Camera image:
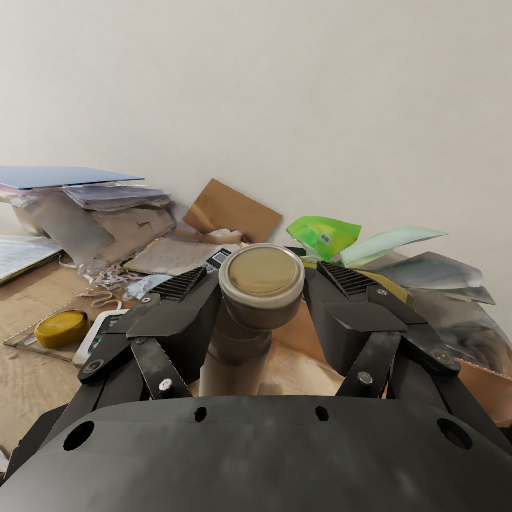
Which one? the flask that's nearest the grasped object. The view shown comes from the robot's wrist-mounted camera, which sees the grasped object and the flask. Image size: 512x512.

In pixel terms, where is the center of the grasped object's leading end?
[263, 297]

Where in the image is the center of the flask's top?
[240, 315]

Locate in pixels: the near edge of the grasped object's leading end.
[260, 332]

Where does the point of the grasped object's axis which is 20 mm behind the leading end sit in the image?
[262, 280]

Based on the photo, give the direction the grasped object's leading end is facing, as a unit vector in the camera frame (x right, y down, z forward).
[0.07, 0.79, 0.62]

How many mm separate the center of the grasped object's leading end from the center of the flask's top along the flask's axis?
14.7 mm

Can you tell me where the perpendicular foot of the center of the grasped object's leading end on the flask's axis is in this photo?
[242, 301]

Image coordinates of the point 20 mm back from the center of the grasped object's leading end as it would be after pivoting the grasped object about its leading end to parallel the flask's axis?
[267, 277]

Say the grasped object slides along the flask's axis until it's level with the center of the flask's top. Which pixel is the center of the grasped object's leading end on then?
[260, 310]

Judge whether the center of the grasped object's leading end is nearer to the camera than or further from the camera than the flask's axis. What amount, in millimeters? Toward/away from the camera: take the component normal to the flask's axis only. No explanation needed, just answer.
Further, 10.2 mm

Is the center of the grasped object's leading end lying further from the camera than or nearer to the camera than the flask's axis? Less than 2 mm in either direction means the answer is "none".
Further

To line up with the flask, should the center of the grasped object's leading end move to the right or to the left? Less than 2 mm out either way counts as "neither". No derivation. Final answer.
Left

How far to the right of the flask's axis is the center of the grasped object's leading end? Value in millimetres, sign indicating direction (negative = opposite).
15.6

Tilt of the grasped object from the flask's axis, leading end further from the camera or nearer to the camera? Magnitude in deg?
Further, 14°

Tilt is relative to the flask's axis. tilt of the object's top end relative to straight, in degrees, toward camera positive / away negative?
+14°

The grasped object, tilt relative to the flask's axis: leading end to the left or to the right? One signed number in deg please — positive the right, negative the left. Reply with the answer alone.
11

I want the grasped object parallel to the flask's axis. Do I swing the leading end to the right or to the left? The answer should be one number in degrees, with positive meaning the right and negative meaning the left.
-11
